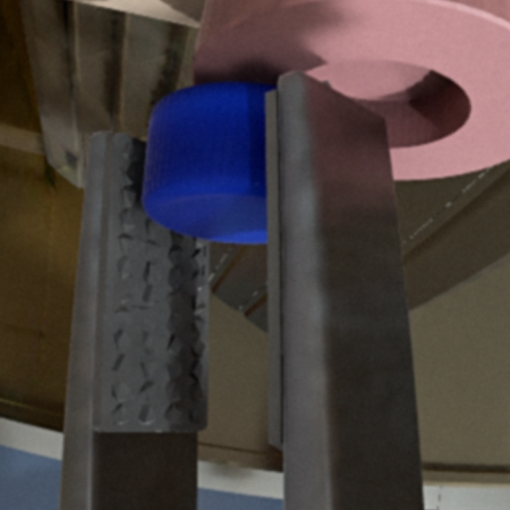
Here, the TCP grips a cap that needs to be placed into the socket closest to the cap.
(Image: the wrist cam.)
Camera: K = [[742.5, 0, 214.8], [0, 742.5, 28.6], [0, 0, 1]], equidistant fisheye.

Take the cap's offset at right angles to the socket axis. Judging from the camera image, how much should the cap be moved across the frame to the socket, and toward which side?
22.4 mm toward the right

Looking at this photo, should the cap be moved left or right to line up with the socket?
It should be moved right.

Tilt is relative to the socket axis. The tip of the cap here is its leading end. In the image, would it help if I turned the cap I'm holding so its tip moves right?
Yes

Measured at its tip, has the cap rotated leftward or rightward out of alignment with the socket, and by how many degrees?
Leftward, 5.6°

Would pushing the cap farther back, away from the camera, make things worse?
Yes
